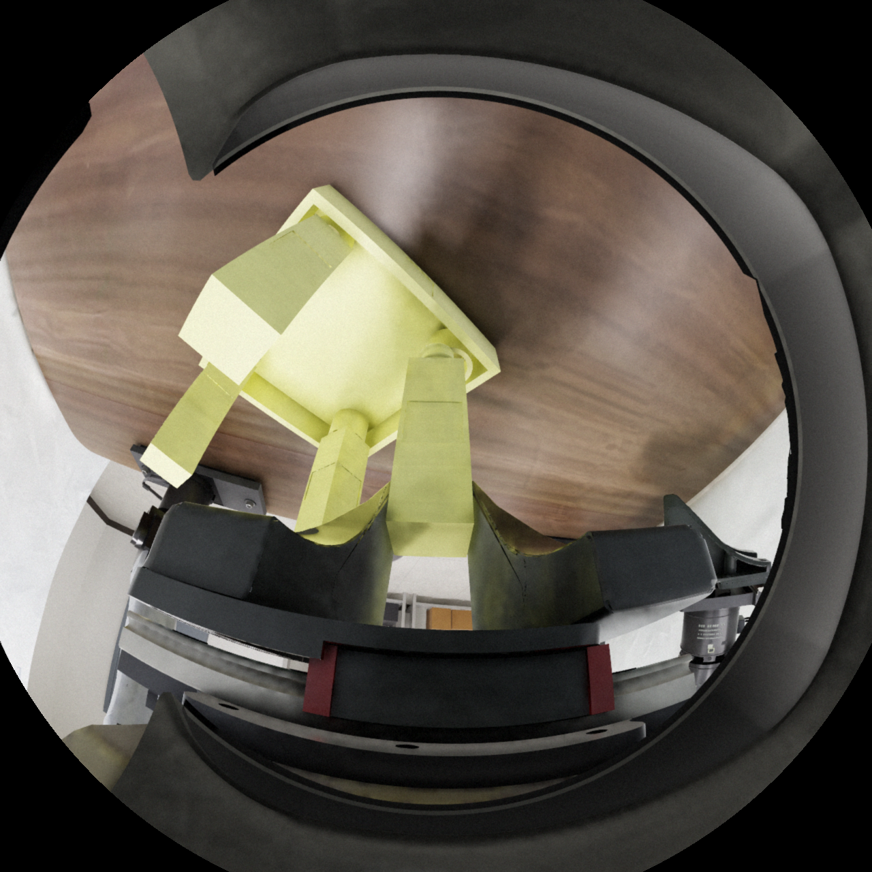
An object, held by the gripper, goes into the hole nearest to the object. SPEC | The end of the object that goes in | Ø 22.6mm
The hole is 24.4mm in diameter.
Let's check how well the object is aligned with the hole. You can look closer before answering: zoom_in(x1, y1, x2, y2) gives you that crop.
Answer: zoom_in(320, 240, 500, 420)
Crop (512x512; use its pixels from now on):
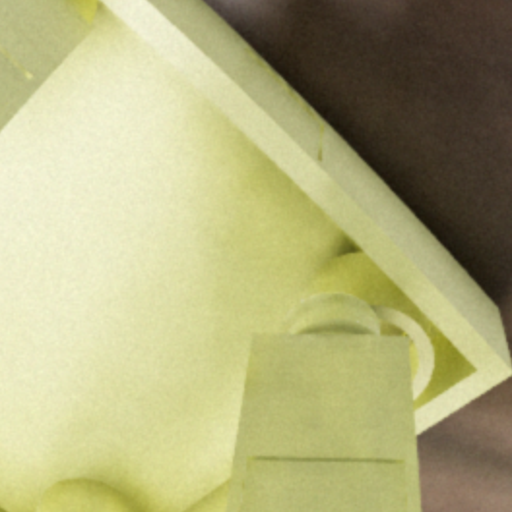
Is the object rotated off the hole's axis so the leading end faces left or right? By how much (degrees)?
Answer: 0 degrees
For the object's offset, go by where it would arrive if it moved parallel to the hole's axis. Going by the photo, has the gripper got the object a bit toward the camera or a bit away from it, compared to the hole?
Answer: A bit toward the camera, 12 mm.
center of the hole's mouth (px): (365, 362)
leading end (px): (333, 328)
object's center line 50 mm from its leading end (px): (327, 476)
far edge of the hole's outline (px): (365, 405)
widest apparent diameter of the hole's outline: 107 px
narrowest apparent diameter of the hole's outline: 87 px
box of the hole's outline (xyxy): [312, 317, 419, 405]
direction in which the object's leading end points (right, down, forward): [0.02, -0.72, 0.69]
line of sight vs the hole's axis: 34 degrees
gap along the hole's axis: 4 mm
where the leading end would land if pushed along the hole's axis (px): (333, 318)
